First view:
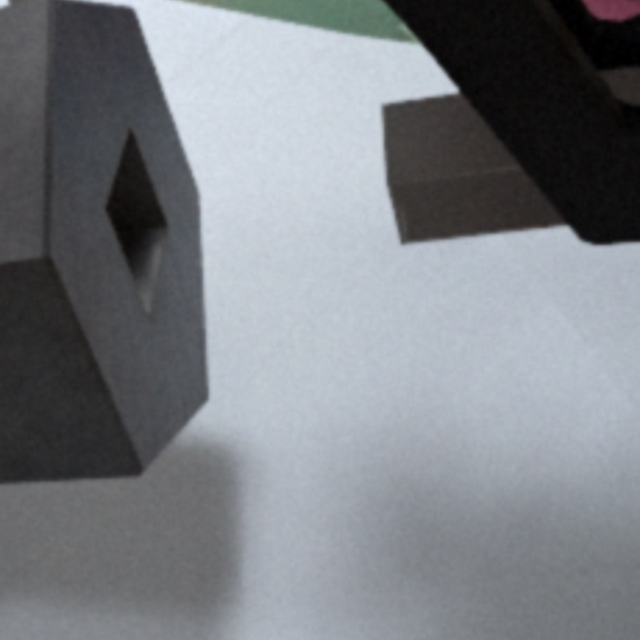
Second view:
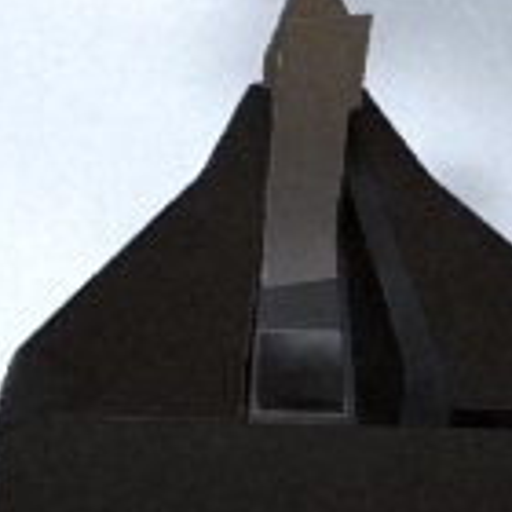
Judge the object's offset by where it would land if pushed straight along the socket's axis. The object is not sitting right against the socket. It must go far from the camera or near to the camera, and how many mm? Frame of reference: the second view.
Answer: Near to the camera, by 1.6 mm.
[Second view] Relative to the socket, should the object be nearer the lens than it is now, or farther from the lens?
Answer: Nearer
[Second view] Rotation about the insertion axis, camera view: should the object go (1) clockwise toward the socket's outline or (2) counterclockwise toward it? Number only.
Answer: 1
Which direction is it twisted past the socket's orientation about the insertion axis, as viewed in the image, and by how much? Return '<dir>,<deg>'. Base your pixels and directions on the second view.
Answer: counterclockwise,12
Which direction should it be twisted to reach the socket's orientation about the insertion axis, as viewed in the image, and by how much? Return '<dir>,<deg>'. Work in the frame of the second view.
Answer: clockwise,12
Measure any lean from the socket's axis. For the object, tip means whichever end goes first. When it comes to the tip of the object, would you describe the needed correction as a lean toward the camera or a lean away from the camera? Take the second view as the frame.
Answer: Away
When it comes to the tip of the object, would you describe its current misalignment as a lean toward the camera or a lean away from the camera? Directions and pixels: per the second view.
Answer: Toward
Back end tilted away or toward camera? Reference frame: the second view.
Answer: away
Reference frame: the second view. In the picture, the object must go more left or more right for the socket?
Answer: More right
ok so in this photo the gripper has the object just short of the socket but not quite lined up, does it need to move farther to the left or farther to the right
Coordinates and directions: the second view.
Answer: farther to the right
